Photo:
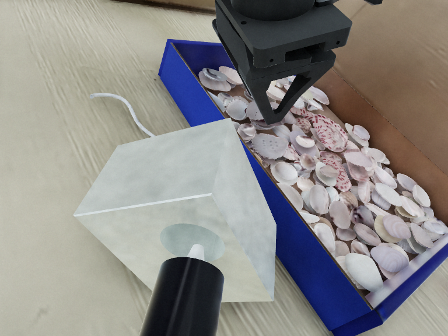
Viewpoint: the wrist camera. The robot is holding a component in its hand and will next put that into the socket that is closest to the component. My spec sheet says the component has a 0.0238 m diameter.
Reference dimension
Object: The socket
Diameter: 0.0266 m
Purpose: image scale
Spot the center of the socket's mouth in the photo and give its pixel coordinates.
(192, 244)

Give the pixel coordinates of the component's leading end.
(198, 247)

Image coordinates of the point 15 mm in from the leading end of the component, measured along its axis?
(190, 283)

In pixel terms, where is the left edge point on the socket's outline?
(159, 236)

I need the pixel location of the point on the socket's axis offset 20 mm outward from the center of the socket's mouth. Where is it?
(179, 292)

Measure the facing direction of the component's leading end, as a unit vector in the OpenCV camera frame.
[0.13, -0.66, 0.74]

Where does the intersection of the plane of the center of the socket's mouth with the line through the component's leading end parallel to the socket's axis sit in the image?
(199, 243)

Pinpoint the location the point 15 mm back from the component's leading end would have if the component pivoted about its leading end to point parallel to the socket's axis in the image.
(189, 283)

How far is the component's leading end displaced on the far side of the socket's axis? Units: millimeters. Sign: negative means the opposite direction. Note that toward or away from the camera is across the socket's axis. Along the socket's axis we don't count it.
-1.5

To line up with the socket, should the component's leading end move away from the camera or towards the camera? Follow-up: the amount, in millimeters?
1.5 mm away

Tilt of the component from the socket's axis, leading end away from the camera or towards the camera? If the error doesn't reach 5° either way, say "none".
none
